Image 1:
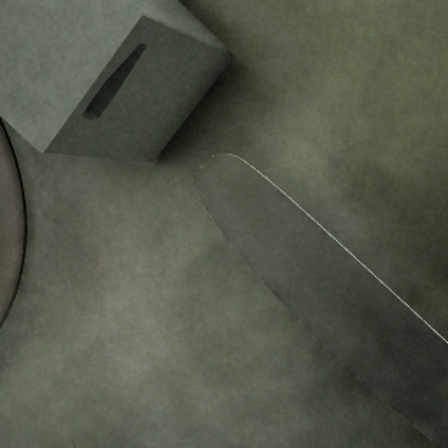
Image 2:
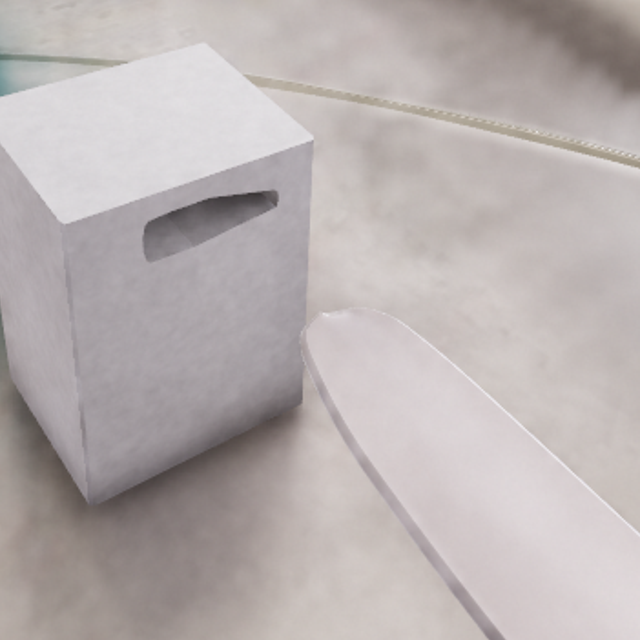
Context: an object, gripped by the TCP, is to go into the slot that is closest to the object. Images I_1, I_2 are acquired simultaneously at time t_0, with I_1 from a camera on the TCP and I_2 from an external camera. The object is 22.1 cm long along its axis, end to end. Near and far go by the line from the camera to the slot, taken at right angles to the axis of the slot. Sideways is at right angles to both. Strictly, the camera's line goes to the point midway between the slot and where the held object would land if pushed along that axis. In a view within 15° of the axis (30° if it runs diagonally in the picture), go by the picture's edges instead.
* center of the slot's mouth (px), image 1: (115, 82)
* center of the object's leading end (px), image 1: (200, 163)
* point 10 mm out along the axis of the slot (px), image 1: (151, 116)
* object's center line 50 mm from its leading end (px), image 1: (380, 329)
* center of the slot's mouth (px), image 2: (213, 218)
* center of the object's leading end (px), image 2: (321, 314)
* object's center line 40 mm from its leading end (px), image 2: (575, 565)
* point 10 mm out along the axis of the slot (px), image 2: (253, 261)
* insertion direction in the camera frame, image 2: [-0.59, -0.45, 0.67]
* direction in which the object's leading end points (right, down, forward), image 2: [-0.61, -0.43, 0.67]
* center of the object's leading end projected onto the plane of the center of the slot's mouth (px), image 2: (215, 203)
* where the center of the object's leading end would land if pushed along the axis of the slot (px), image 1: (110, 79)
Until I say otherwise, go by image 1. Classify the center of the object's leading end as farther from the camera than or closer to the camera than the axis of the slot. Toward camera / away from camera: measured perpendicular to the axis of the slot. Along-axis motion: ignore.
closer
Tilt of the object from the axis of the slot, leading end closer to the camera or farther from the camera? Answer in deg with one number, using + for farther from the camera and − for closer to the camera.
1
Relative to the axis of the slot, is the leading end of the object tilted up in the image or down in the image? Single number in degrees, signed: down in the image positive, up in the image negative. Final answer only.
1
